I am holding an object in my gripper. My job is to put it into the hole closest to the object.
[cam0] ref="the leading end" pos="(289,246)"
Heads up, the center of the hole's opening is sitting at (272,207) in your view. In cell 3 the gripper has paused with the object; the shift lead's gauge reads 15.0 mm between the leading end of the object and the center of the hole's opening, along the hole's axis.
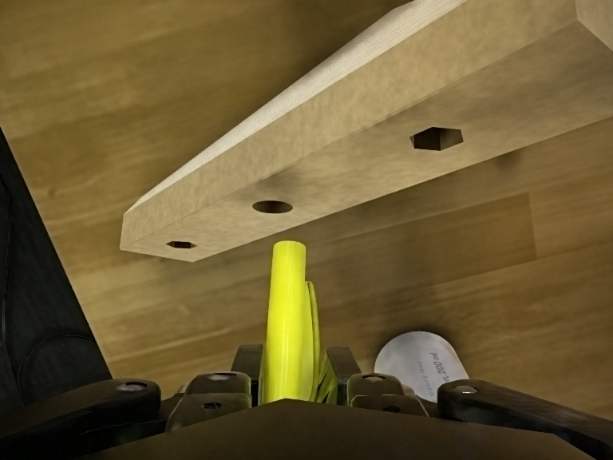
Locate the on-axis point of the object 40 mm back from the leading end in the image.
(284,369)
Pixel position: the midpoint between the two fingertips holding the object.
(290,378)
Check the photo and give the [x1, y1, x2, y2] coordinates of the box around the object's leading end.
[273, 240, 305, 253]
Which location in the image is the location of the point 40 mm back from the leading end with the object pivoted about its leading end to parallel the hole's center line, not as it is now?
(285,372)
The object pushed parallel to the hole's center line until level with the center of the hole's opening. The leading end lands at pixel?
(290,203)
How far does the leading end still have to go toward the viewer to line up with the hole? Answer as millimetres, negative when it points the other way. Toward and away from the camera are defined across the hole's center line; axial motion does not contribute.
-4.3
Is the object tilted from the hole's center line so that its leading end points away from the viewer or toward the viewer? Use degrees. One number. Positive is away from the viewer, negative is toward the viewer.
9
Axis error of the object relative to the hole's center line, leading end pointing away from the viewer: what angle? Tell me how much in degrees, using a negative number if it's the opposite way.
9
